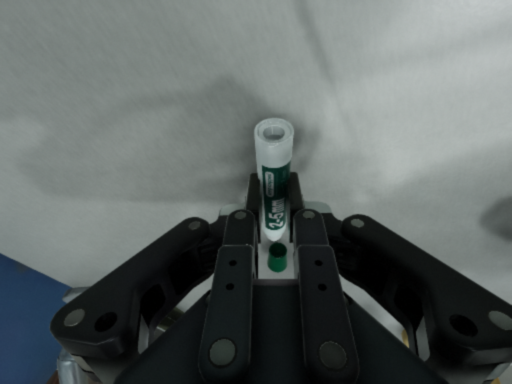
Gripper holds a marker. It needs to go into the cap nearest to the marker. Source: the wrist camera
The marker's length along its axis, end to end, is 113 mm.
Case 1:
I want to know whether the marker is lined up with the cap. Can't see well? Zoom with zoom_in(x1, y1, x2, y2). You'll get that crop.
zoom_in(200, 180, 300, 280)
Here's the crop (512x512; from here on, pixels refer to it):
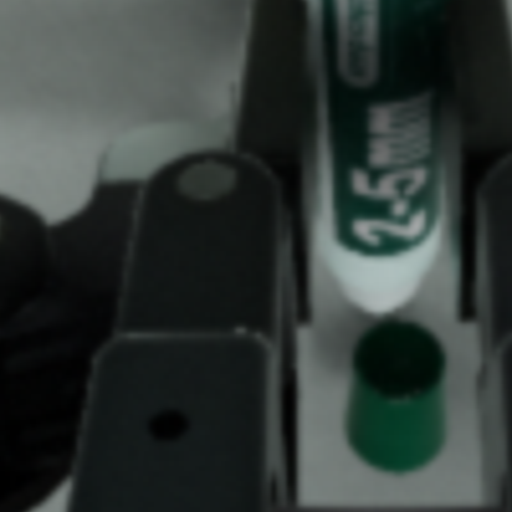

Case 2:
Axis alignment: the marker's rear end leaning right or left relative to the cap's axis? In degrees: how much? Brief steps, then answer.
Leading end at (384, 304)
50 mm back along its center line: (385, 130)
If it were straight, that would be at (389, 98)
The difference has a component of 3.3 px left
At about 7.82 px/mm, that's 3.3 / 7.82 = 0.4 mm
Its rear end leans asin(0.4 / 50) = 0° that way
=> 0°

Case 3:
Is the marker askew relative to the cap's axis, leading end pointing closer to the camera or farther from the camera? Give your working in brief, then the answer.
If it were straight, the marker would be seen about 32° from end-on
It's seen about 26° from end-on
Its rear end leans 32 - 26 = 6° closer to the camera, so its leading end points farther from the camera
=> Farther
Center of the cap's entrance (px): (399, 359)
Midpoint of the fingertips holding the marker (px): (379, 41)
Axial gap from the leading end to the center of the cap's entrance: 17.1 mm
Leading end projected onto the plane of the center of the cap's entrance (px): (382, 359)
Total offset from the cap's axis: 2.7 mm
